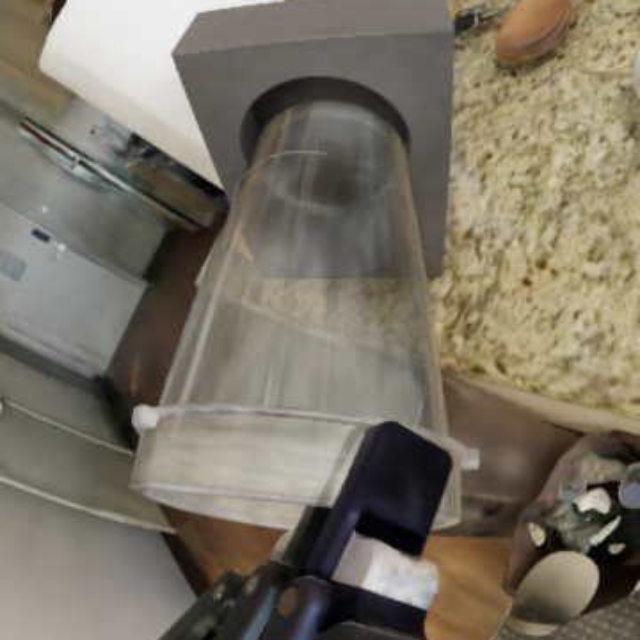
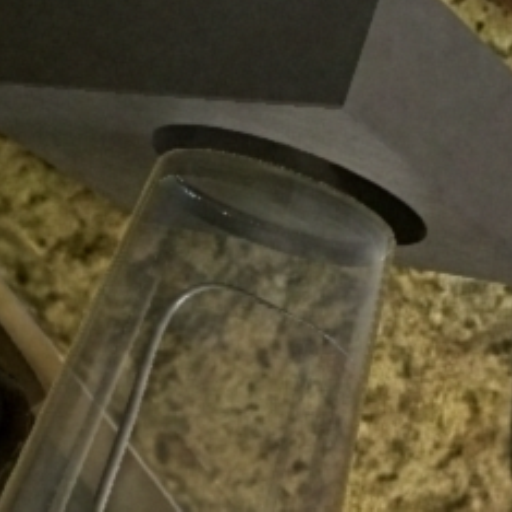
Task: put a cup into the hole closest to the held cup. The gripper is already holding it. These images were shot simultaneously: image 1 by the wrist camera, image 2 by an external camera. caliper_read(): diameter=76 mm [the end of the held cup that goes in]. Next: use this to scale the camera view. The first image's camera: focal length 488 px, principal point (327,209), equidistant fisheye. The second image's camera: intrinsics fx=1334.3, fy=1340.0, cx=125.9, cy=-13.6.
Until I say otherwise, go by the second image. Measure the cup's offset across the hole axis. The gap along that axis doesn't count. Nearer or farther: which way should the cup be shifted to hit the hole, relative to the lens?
Nearer
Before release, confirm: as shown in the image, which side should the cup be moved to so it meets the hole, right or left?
Right
